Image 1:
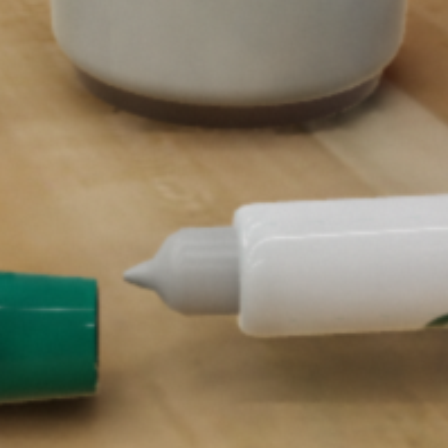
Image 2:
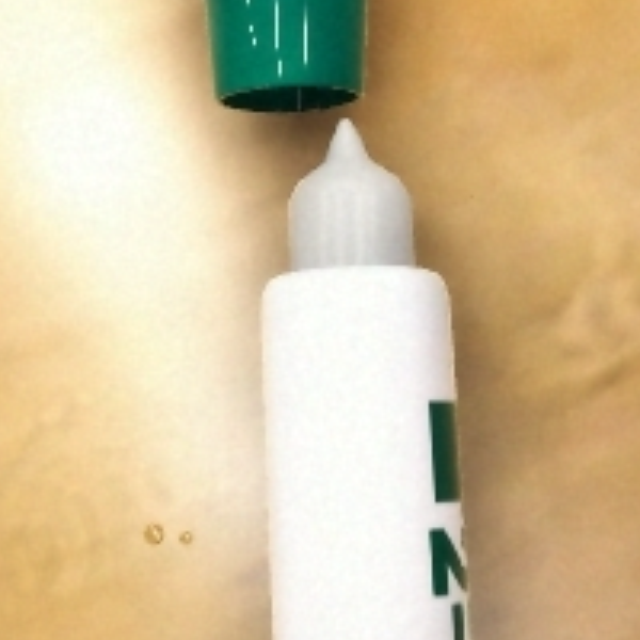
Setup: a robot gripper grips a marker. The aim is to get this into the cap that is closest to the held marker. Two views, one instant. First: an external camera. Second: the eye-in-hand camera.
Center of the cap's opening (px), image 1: (97, 336)
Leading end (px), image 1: (123, 276)
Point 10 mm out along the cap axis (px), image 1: (174, 335)
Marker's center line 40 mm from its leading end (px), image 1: (424, 261)
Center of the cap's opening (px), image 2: (289, 99)
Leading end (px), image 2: (345, 120)
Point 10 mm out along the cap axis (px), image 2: (293, 198)
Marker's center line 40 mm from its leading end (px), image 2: (367, 552)
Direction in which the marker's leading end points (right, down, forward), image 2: [-0.03, -0.97, 0.23]
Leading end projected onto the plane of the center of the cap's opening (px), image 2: (343, 86)
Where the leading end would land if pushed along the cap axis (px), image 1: (97, 276)
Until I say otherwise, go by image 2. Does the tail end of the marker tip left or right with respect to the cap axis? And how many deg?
0°
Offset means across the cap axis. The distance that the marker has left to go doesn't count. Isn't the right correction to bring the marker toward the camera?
No
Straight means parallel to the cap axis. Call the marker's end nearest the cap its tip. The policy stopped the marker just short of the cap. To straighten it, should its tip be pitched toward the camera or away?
Its tip should be pitched toward the camera.
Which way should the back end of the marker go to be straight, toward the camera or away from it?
Away from the camera, by 3°.
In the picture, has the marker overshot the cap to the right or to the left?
It has overshot to the right.
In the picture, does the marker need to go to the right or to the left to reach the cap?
It needs to go to the left.
